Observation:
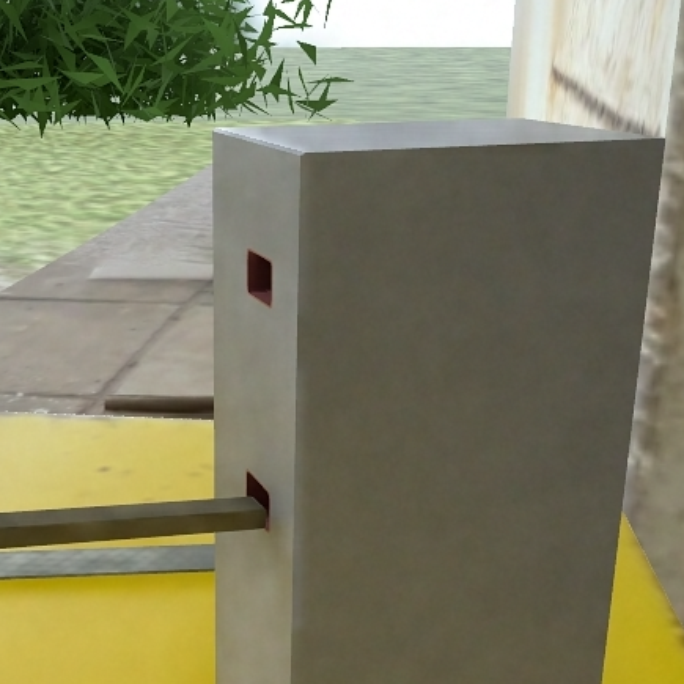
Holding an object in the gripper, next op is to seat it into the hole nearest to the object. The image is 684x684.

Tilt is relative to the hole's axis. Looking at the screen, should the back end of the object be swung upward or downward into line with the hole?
downward

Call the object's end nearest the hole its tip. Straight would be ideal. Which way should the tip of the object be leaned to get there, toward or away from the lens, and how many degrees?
Toward the lens, 2°

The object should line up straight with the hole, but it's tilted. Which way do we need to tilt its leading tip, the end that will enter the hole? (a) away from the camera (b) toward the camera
b

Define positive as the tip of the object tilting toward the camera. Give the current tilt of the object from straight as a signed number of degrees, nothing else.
-2

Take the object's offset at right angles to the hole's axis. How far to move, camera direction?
3.0 mm away from the camera.

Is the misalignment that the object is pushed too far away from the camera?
No

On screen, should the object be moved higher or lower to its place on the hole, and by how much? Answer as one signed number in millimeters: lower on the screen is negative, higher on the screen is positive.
+1.7 mm

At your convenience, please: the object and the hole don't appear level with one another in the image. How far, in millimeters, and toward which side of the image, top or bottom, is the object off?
Toward the bottom, 1.7 mm

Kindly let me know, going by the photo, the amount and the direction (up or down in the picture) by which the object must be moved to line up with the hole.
Up, 1.7 mm
